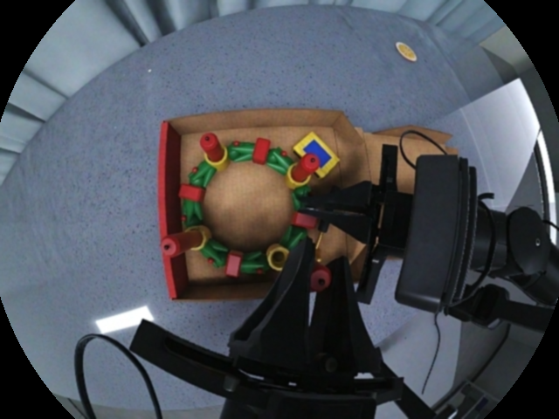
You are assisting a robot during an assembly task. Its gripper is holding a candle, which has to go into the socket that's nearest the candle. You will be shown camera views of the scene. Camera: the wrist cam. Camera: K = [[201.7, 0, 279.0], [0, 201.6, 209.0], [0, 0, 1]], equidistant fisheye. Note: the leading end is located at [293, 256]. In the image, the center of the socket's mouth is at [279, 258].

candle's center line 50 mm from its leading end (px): [309, 271]
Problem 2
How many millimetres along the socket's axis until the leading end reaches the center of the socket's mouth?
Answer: Hard to tell from nearly end-on: probably 18 to 39 mm. A look from the side would help.
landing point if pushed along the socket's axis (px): [289, 251]
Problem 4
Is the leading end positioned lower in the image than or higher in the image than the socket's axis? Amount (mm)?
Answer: higher, 6.9 mm
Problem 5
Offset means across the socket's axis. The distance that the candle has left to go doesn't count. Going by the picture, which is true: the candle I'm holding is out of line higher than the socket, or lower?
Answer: higher
